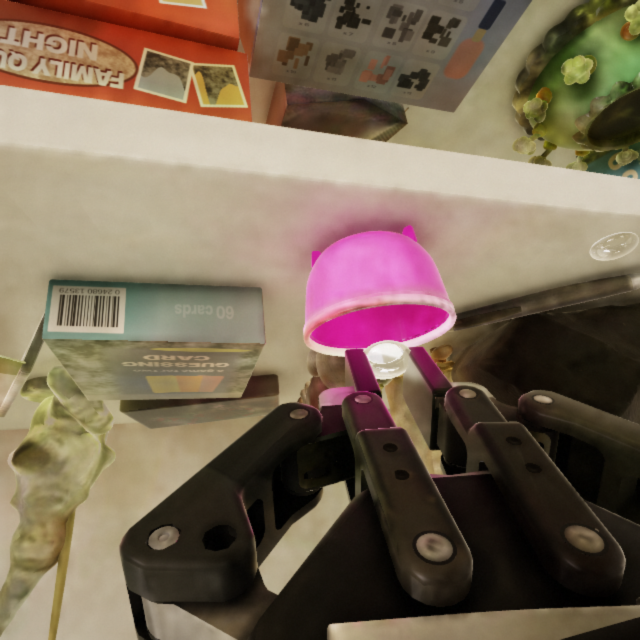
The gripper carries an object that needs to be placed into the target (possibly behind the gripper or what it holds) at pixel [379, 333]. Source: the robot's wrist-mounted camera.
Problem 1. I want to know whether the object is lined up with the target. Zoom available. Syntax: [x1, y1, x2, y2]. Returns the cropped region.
[290, 190, 550, 450]
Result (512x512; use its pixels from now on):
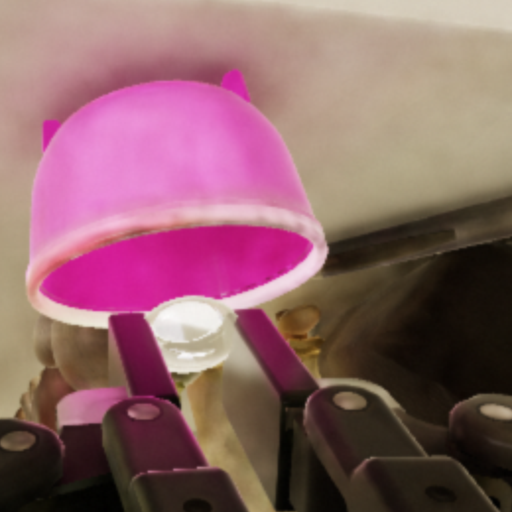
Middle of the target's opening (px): (176, 283)
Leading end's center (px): (186, 322)
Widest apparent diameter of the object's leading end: 98 px
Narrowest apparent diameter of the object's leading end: 59 px
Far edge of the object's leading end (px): (190, 349)
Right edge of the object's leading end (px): (234, 313)
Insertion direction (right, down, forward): [-0.11, -0.93, 0.36]
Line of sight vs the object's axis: 53°
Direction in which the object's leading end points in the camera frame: [-0.06, -0.74, 0.67]
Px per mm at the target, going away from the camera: 1.6
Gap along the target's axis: 8.1 mm
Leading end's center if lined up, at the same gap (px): (182, 322)
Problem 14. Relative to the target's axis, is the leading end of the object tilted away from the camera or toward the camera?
Away
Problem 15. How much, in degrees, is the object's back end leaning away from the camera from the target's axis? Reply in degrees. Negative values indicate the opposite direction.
-21
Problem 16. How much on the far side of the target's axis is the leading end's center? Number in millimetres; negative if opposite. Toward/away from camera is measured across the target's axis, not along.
-0.2
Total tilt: 21°
